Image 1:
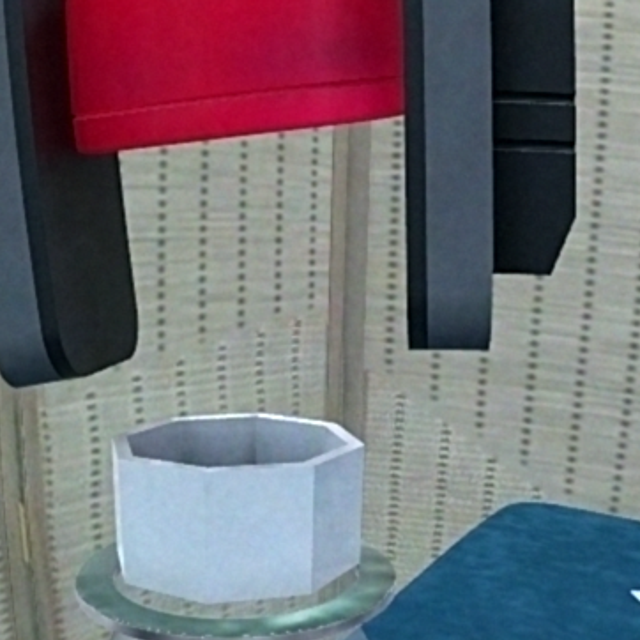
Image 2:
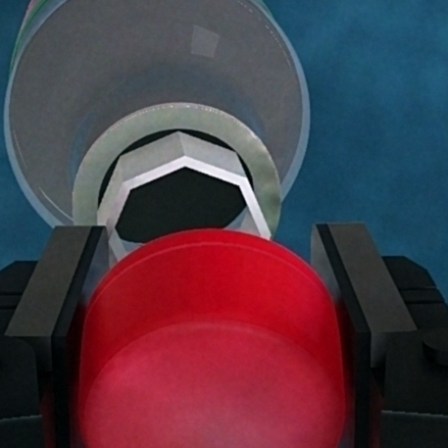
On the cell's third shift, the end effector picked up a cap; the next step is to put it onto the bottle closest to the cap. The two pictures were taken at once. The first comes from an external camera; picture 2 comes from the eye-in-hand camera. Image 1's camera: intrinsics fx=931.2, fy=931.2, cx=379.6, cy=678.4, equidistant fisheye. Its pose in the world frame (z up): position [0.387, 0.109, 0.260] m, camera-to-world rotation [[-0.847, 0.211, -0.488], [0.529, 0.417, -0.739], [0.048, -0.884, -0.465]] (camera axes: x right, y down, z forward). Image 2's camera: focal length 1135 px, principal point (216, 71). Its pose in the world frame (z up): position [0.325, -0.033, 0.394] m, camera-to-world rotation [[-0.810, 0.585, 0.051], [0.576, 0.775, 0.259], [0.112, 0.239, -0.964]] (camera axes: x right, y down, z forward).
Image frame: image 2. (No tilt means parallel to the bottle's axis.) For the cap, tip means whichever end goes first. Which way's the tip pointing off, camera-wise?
Toward the camera.
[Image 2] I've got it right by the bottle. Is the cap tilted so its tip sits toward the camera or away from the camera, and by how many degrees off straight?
Tip toward the camera, 9°
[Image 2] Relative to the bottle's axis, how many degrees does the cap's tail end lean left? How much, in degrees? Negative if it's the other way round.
8
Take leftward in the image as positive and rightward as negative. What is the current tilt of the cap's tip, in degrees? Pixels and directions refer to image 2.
-8°
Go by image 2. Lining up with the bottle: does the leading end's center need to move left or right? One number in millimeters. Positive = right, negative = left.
-0.4
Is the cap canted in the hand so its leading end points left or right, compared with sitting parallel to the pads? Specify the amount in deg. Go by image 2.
0°
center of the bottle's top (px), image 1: (234, 438)
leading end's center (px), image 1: (245, 125)
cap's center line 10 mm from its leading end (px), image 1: (234, 22)
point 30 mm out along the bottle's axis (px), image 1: (240, 130)
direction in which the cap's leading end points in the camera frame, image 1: [0.06, 0.78, 0.62]
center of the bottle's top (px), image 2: (185, 238)
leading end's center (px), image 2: (210, 335)
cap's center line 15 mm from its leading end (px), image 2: (212, 422)
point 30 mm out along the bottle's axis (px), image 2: (206, 332)
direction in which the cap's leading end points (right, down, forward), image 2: [-0.01, -0.42, 0.91]
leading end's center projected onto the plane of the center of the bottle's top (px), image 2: (188, 239)
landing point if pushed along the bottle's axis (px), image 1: (239, 439)
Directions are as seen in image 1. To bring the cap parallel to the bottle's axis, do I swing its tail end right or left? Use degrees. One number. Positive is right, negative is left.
8
